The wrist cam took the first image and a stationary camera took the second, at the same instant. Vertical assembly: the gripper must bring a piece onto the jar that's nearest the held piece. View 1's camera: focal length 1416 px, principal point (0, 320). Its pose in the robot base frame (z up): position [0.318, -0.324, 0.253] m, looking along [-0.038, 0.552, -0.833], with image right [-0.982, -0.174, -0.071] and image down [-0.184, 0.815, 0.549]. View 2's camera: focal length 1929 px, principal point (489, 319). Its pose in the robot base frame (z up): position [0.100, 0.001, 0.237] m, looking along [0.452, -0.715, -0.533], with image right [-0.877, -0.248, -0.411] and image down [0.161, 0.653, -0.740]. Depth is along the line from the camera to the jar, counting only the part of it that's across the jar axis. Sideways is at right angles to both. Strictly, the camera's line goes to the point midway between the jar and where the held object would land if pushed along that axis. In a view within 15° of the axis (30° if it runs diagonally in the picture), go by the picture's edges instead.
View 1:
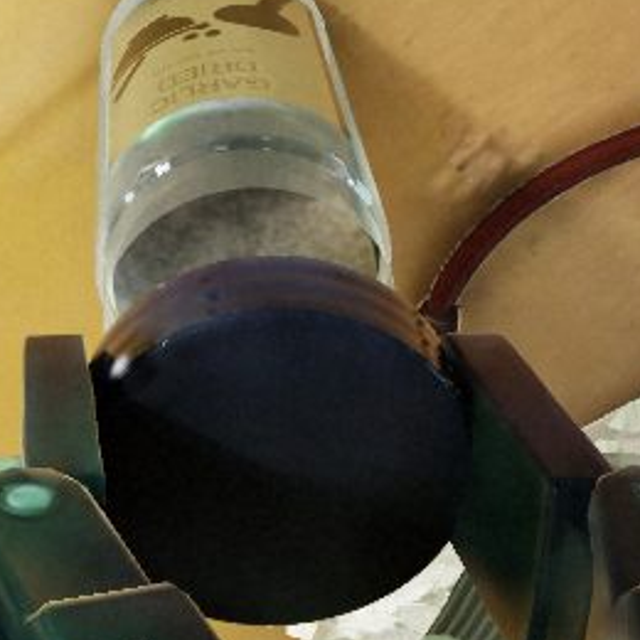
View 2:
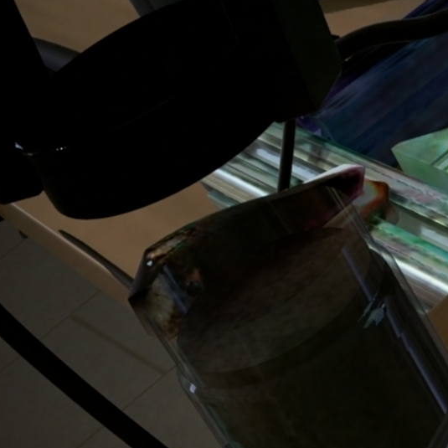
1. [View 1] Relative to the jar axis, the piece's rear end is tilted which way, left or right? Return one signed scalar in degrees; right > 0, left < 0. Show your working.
Leading end at (264, 416)
10 mm back along its center line: (270, 466)
If it were straight, that would be at (271, 469)
The difference has a component of 0.5 px left
At about 8.9 px/mm, that's 0.5 / 8.9 = 0.1 mm
Its rear end leans asin(0.1 / 10) = 1° that way, so its leading end points right
Answer: -1
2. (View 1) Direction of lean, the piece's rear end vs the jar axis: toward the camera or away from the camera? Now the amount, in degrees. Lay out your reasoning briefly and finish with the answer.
If it were straight, the piece would be seen about 38° from end-on
It's seen about 35° from end-on
Its rear end leans 38 - 35 = 3° toward the camera, so its leading end points away from the camera
Answer: Toward, 3 deg
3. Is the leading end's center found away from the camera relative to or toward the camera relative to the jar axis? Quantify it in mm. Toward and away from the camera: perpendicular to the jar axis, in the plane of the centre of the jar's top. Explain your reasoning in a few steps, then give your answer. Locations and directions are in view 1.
View 1: leading end at (264, 416), jar at (243, 283)
View 2: leading end at (175, 134), jar at (272, 297)
Let g be the gap along the axis, d the offset away from view 1's camera, and s the offset to the right in view 1
s ≈ 0.3 mm
In view 1 it looks 16.1 mm out along the axis: 0.53 g + 0.85 d = 16.1
In view 2 it looks 30.1 mm out along the axis: 0.88 g - 0.46 d - 0.13 s = 30.1
Solving: g = 33.3 mm, d = -1.8 mm
Answer: Toward, 1.8 mm
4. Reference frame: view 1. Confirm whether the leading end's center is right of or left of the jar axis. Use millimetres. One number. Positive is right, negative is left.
0.3
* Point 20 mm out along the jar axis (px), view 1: (254, 365)
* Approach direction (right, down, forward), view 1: [0.07, -0.55, 0.83]
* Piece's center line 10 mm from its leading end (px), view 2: (143, 83)
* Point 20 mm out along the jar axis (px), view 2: (214, 205)
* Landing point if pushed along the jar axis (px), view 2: (273, 290)
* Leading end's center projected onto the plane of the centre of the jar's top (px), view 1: (243, 271)
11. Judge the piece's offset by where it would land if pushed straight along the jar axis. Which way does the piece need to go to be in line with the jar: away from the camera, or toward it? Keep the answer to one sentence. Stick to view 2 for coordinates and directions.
It needs to go toward the camera.
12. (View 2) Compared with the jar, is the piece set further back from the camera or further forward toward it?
Further back
